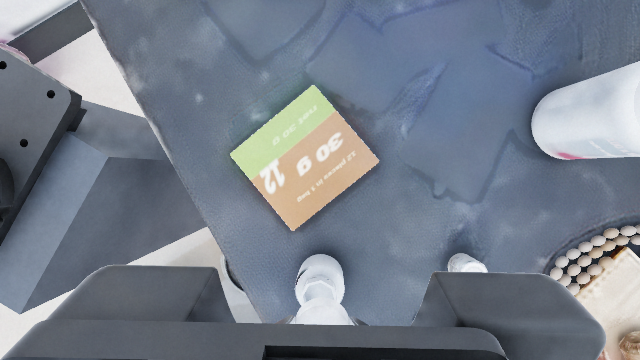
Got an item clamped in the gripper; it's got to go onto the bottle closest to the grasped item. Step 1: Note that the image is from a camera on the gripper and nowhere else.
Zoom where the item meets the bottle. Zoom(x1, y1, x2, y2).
zoom(260, 240, 380, 360)
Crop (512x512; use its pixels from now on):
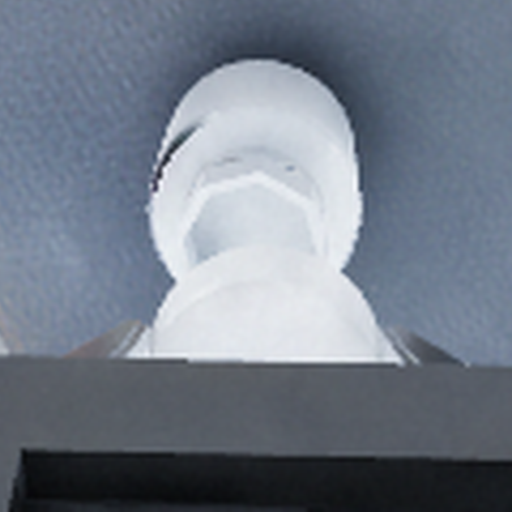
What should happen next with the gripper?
Swing the item's rear end 2° away from the camera, pivoting on its leading end. Move the item 2.6 mm left and 1.1 mm away from the camera. Then slide it straight on.
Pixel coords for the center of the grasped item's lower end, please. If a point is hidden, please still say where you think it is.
(265, 358)
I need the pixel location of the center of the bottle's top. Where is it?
(250, 249)
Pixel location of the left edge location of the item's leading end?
(148, 351)
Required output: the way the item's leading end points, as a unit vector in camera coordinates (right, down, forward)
[0.02, 0.01, 1.00]
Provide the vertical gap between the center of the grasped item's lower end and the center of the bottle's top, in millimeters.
32.8 mm
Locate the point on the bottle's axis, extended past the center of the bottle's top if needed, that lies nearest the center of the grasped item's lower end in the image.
(242, 366)
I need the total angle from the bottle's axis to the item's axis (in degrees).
2°
